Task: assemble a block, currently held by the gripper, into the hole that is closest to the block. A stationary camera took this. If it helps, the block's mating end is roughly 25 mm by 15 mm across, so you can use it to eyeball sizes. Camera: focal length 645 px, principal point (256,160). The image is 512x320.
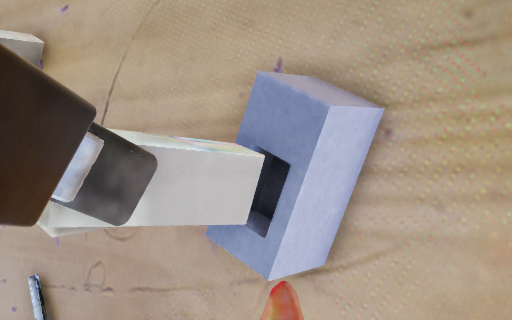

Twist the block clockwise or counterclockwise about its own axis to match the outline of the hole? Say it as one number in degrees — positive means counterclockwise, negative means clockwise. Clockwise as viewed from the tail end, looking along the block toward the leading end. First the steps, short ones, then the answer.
Across its leading end, its midline runs from (231,217) to (250,149)
Matched to the hole, that would run from (228,215) to (253,150)
So it's rolled about 7° counterclockwise
So: -7
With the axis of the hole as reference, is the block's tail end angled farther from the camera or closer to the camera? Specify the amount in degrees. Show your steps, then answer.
If it were straight, the block would be seen about 41° from end-on
It's seen about 43° from end-on
Its tail end leans 43 - 41 = 2° farther from the camera, so its leading end points closer to the camera
So: 2 degrees farther
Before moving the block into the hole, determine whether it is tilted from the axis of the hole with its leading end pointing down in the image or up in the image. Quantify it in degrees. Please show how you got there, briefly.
Leading end at (241,183)
30 mm back along its center line: (175,179)
If it were straight, that would be at (178,189)
The difference has a component of 10.6 px up in the image
At about 3.22 px/mm, that's 10.6 / 3.22 = 3.3 mm
Its tail end leans asin(3.3 / 30) = 6° that way, so its leading end points down in the image
So: 6 degrees down
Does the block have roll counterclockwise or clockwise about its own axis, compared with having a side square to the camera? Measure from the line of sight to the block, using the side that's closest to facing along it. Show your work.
Across its leading end, its midline runs from (231,217) to (250,149)
Square to the camera, that would run from (238,219) to (243,147)
So it's rolled about 16° clockwise
So: Clockwise
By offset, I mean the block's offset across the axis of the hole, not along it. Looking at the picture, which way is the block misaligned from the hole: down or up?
Up
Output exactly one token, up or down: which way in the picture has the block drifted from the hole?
up
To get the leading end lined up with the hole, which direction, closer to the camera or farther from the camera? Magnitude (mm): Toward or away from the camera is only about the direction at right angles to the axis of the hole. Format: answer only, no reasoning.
1.8 mm closer
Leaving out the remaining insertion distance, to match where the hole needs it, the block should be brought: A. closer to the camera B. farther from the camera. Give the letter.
A
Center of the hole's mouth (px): (258,190)
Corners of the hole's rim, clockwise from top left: (251,142), (291,164), (264,239), (227,214)
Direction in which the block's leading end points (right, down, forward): [0.66, 0.07, 0.75]
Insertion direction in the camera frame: [0.63, -0.04, 0.78]
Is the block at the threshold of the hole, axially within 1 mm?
No
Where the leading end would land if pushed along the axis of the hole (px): (253,182)
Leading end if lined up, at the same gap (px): (245,191)
